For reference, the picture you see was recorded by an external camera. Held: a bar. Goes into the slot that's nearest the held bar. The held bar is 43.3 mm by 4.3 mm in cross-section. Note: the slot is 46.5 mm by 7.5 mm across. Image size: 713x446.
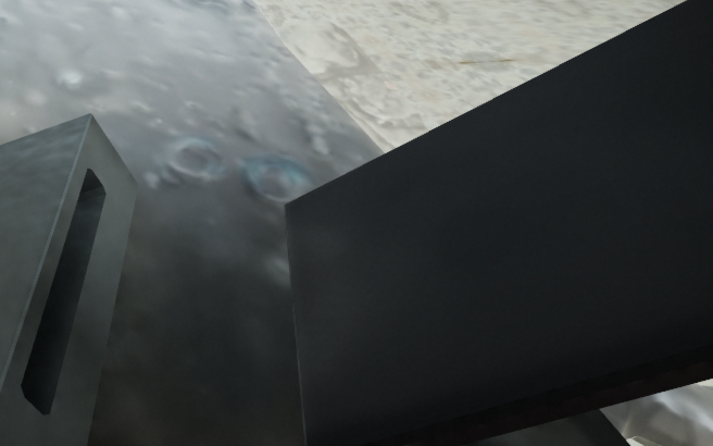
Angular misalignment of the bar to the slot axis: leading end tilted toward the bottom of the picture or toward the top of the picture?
Down
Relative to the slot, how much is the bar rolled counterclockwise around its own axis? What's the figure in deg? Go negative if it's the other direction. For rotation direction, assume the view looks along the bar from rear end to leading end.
-1
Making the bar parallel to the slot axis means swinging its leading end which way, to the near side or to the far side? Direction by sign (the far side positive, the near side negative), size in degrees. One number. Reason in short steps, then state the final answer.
If it were straight, the bar would be seen about 77° from end-on
It's seen about 65° from end-on
Its rear end leans 77 - 65 = 12° to the near side, so its leading end points to the far side
So: -12
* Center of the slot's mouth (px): (71, 271)
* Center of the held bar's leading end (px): (297, 317)
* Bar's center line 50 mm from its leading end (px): (690, 157)
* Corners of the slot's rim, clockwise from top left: (88, 164), (106, 191), (48, 420), (18, 391)
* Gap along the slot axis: 35.3 mm
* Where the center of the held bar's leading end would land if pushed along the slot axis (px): (88, 357)
